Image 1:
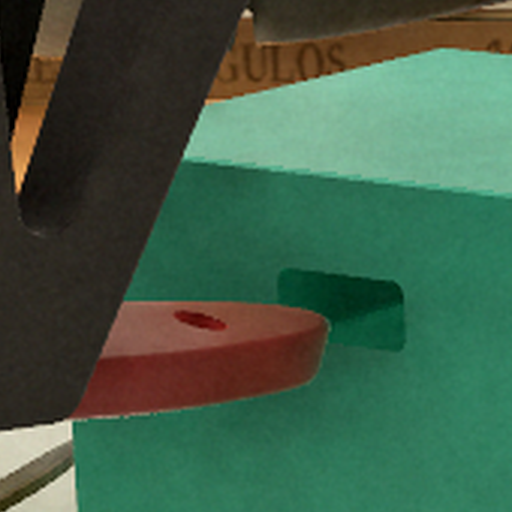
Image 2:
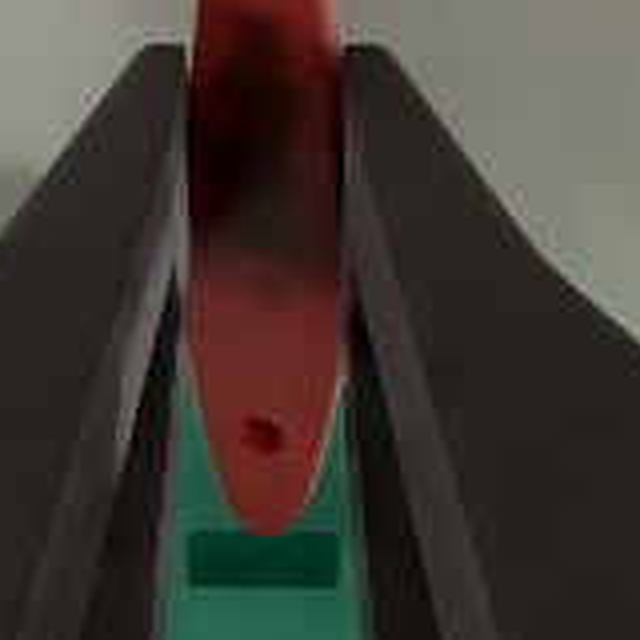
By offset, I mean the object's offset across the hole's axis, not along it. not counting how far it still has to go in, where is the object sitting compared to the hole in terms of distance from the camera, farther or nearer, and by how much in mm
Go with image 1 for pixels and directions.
farther, 1.1 mm

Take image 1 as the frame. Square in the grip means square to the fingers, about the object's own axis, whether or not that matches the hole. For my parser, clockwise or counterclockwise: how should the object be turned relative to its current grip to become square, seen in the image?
counterclockwise

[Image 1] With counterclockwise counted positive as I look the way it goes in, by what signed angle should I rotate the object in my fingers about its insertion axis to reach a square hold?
14°

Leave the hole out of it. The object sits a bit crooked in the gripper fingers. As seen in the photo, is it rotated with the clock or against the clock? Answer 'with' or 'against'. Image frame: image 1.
with

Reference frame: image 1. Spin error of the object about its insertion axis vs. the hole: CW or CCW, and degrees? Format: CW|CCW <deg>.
CW 14

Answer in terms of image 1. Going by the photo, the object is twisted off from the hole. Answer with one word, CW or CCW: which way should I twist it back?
CCW

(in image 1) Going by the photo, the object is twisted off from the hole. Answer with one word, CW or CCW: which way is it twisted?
CW

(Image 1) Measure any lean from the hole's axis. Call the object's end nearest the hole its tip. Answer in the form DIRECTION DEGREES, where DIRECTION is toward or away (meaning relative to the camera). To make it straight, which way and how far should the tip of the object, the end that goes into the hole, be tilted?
toward 3

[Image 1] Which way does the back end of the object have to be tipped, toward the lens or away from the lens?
Away from the lens

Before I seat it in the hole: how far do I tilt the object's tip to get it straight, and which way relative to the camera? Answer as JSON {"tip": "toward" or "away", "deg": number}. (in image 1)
{"tip": "toward", "deg": 3}

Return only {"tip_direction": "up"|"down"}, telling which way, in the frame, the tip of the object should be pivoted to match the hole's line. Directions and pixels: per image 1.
{"tip_direction": "up"}

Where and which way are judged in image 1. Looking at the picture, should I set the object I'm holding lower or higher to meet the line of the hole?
higher
